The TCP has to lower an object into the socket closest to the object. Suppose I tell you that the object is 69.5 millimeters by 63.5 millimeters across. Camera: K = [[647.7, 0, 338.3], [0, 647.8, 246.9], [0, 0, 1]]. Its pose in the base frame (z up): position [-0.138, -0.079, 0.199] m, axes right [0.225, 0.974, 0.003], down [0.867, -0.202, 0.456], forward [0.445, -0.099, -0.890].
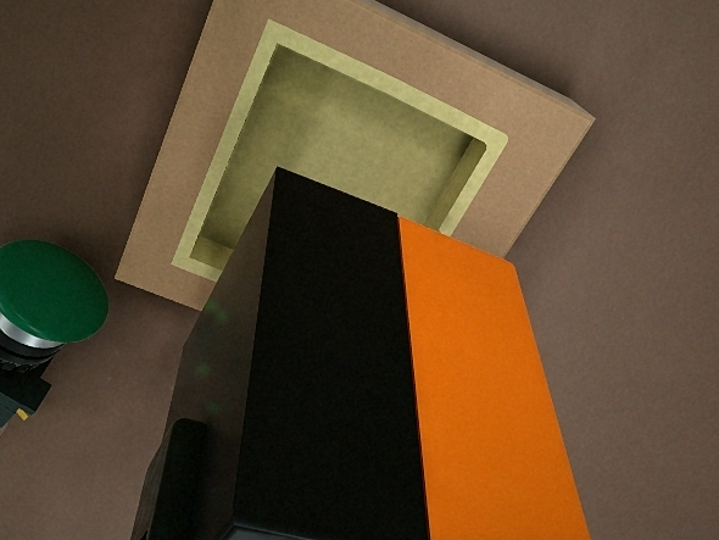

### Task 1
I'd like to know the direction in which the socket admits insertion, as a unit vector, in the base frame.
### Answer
[0.00, 0.00, -1.00]
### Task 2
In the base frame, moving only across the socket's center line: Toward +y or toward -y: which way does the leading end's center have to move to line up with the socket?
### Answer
+y
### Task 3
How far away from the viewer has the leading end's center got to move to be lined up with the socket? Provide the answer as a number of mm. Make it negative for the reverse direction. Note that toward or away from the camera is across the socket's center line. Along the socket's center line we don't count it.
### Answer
-15
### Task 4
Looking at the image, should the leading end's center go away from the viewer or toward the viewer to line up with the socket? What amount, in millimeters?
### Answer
Toward, 15 mm
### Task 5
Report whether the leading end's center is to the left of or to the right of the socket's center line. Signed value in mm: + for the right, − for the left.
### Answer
1
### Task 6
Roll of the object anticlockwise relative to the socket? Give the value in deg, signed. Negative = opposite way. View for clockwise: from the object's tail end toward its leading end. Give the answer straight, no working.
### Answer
-1.1
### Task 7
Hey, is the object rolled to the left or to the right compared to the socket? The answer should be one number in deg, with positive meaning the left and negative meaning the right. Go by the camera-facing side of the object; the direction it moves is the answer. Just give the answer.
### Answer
-1.1
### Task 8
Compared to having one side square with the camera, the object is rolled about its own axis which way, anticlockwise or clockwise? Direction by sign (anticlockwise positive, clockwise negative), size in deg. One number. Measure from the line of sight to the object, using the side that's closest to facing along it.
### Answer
-25.8
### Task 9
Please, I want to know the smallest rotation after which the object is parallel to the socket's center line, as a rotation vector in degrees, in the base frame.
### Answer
[-4, -15, 0]
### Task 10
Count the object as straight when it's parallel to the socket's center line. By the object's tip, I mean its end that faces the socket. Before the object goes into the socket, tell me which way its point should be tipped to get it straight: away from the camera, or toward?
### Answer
Away
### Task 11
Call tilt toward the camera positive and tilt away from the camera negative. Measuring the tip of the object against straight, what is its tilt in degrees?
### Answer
+15.6°
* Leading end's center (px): [338, 303]
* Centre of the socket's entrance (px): [333, 202]
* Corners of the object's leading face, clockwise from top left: [277, 163], [515, 257], [380, 400], [183, 343]
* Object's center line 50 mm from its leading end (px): [336, 482]
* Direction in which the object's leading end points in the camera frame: [0.00, -0.68, 0.73]
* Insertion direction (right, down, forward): [0.00, -0.46, 0.89]
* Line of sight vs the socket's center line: 23.2°
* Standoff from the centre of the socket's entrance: 31 mm
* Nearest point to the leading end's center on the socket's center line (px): [332, 251]
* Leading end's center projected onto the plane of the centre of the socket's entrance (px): [337, 249]
